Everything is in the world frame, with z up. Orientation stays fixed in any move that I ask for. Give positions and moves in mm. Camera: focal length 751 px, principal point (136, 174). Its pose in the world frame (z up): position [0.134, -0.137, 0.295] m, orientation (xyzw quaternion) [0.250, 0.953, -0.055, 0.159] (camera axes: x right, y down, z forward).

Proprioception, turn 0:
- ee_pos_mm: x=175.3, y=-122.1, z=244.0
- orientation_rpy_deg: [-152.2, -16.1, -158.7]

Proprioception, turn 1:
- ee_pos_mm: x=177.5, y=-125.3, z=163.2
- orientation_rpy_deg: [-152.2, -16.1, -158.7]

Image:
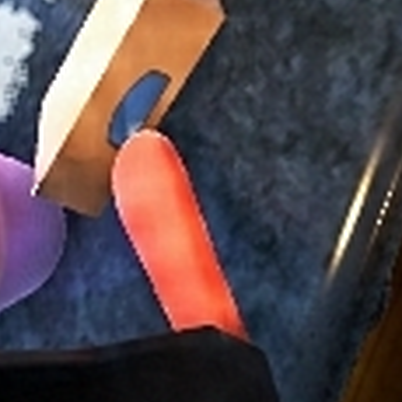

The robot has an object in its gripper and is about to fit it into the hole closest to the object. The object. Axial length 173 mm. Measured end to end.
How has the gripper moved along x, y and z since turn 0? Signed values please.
x=2.2, y=-3.2, z=-80.8
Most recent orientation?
[-152.2, -16.1, -158.7]
